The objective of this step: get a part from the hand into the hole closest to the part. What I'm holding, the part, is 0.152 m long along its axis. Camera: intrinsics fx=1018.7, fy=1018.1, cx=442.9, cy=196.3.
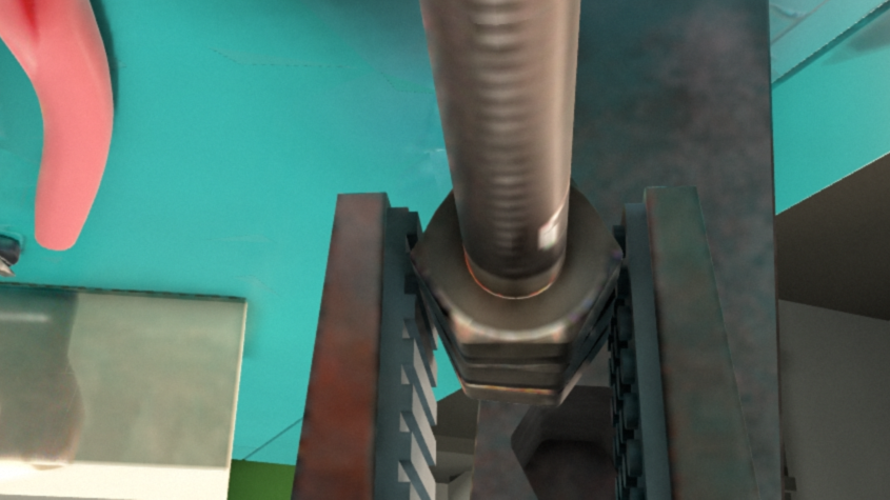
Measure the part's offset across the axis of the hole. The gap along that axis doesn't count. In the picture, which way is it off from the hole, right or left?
left
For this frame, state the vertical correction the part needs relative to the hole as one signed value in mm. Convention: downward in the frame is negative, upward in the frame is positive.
-2.0 mm
